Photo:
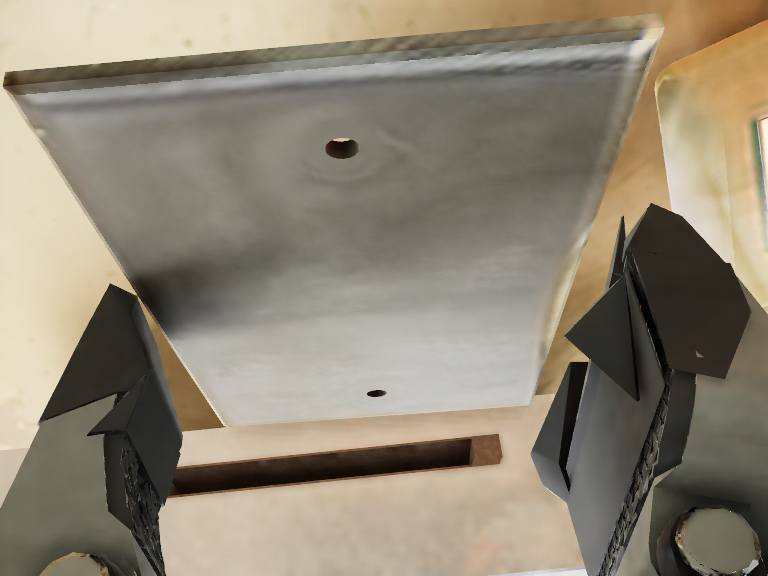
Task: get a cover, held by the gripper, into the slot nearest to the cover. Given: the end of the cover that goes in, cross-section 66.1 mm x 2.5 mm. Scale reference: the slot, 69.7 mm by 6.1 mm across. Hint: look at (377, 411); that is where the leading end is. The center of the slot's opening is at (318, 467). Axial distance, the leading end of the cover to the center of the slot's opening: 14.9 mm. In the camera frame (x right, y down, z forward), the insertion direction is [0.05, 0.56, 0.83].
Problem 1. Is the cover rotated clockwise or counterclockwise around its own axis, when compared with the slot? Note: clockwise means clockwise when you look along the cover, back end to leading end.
Clockwise
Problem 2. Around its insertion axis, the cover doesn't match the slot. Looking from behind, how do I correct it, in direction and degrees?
Counter-clockwise by 1.9°
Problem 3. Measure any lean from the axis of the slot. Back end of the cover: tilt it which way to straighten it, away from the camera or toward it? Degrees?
Away from the camera, 6.8°
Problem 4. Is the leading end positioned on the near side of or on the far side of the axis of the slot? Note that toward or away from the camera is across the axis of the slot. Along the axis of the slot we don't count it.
Far side
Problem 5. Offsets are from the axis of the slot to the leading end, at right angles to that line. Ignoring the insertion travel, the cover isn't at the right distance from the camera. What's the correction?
Bring it closer to the camera.
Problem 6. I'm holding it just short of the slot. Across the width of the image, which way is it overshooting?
To the right.
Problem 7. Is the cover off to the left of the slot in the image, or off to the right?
It's off to the right.
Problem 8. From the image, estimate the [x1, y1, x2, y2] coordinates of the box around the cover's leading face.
[223, 395, 531, 428]
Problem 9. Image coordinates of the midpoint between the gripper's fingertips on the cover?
(361, 292)
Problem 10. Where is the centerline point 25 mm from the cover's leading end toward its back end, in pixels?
(372, 368)
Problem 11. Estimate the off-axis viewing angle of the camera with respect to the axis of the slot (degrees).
23.2
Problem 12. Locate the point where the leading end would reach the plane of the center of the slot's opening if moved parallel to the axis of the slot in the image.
(380, 440)
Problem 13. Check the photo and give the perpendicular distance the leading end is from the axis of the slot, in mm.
15.2
